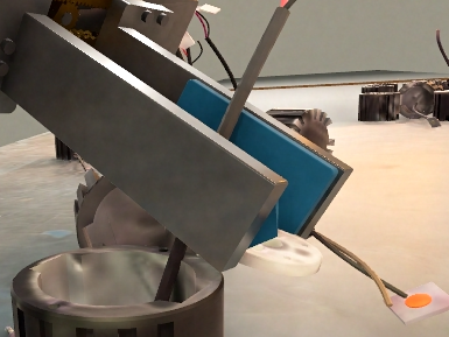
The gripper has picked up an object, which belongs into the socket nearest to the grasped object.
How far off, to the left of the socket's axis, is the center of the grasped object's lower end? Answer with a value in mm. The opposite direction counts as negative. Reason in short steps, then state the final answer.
Bottom at (262, 250), socket at (115, 274)
Gap along the axis ≈ 4.6 mm
Pushed straight in, it lands at (262, 269)
Its miss has a component of 147.1 px to the right
Scale that way ≈ 4.27 px/mm
Offset = 147.1 / 4.27 = 34.4 mm
Answer: -34.4
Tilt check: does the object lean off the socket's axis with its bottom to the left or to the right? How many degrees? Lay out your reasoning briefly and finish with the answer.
Bottom at (262, 250)
10 mm back along its center line: (274, 211)
If it were straight, that would be at (262, 209)
The difference has a component of 11.0 px to the right
At about 4.54 px/mm, that's 11.0 / 4.54 = 2.4 mm
Its upper end leans asin(2.4 / 10) = 14° that way, so its bottom points to the left
Answer: Left, 14 deg
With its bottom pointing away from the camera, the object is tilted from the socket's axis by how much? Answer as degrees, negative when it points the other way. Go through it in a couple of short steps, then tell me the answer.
Bottom at (262, 250)
10 mm back along its center line: (274, 211)
If it were straight, that would be at (262, 209)
The difference has a component of 0.8 px nearer to the camera
At about 1.19 px/mm, that's 0.8 / 1.19 = 0.7 mm
Its upper end leans asin(0.7 / 10) = 4° that way, so its bottom points further from the camera
Answer: 4
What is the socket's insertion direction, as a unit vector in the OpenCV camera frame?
[0.06, 0.98, 0.21]
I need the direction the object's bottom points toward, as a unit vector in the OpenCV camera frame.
[-0.17, 0.94, 0.31]
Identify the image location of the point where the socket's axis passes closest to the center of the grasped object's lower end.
(114, 256)
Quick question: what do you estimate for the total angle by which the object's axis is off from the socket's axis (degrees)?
14 deg
